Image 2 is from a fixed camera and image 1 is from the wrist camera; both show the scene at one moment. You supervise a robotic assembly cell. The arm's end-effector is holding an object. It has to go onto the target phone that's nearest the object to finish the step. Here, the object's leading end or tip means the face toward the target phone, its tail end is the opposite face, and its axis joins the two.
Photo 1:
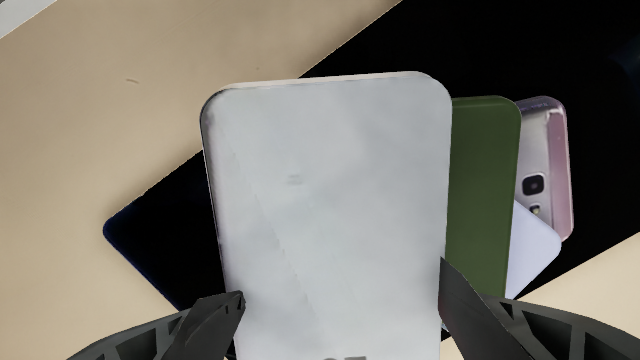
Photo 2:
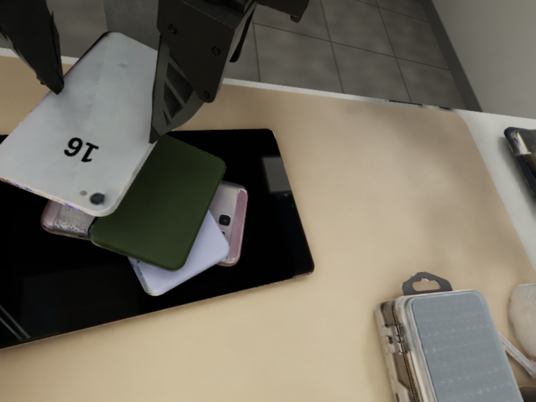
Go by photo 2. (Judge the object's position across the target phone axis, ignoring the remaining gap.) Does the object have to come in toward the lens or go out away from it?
in

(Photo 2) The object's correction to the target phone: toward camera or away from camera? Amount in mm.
Toward camera, 29 mm.

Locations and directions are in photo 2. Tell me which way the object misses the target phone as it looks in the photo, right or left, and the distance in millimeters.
Left, 28 millimeters

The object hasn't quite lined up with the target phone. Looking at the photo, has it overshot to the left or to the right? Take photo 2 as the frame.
It has overshot to the left.

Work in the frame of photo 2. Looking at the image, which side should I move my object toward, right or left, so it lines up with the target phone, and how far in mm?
Right, 28 mm
